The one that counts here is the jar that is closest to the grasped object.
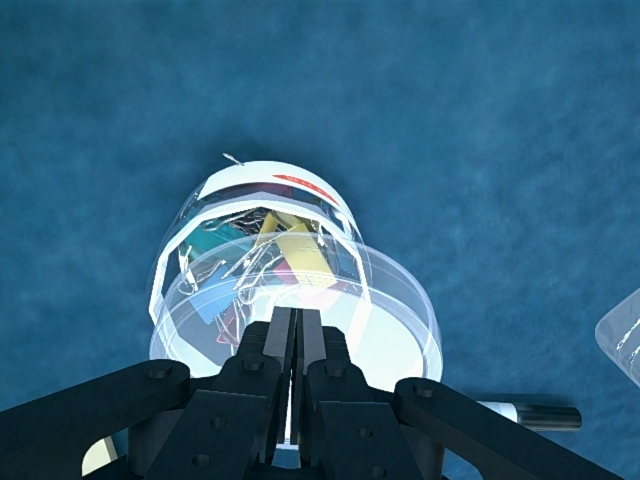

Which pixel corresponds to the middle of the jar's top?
(262, 308)
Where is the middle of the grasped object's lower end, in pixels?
(298, 335)
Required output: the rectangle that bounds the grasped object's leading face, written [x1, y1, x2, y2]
[163, 230, 435, 409]
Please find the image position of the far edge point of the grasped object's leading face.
(298, 410)
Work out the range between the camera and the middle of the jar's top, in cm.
21.3 cm
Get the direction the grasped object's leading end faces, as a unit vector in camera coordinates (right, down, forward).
[0.02, -0.64, 0.77]
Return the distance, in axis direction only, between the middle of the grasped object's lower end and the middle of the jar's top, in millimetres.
24.4
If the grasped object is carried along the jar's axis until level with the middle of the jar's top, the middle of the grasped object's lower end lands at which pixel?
(297, 304)
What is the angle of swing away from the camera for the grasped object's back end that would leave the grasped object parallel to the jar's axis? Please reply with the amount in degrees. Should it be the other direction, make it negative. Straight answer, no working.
-18
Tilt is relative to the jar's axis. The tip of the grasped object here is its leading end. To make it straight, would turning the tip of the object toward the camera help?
No
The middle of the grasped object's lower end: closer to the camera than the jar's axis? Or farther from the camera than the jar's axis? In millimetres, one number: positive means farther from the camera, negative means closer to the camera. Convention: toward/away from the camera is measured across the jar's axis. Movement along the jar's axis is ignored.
-2.1
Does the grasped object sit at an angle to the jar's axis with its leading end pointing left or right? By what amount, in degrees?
5 degrees right
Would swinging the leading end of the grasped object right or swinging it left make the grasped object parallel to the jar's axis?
left
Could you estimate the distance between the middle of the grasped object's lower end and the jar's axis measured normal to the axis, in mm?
14.7
